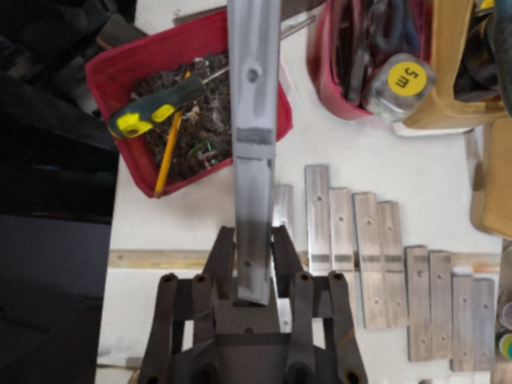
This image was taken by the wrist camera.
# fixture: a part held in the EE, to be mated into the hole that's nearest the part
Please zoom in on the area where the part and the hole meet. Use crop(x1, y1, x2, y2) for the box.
crop(180, 180, 330, 330)
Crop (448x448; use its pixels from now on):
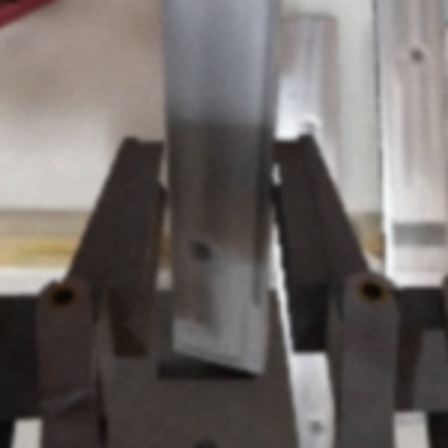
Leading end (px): [219, 356]
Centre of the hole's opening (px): [206, 369]
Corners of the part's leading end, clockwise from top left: [178, 339], [266, 362], [262, 375], [173, 350]
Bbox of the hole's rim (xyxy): [155, 359, 256, 380]
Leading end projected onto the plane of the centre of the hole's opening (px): [218, 375]
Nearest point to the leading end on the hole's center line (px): [206, 351]
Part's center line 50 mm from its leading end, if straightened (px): [223, 247]

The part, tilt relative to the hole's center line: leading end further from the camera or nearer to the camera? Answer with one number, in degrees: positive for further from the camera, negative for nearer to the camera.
-1

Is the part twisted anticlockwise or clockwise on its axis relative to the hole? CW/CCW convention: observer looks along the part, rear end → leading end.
Clockwise

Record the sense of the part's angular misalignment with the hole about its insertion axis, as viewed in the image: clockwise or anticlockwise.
clockwise

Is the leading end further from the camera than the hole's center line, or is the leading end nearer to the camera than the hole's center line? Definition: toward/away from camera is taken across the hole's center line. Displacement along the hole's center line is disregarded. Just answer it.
Nearer

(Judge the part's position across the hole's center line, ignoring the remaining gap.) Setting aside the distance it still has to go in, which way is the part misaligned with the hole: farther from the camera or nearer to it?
Nearer

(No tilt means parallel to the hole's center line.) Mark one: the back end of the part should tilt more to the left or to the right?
right

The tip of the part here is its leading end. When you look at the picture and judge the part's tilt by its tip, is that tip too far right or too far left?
The tip is too far right.

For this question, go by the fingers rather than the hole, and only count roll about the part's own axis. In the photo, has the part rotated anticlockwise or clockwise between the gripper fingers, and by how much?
It has rotated 17° clockwise between the fingers.

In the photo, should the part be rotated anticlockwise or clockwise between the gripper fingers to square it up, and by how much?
It should be rotated 17° anticlockwise between the fingers.
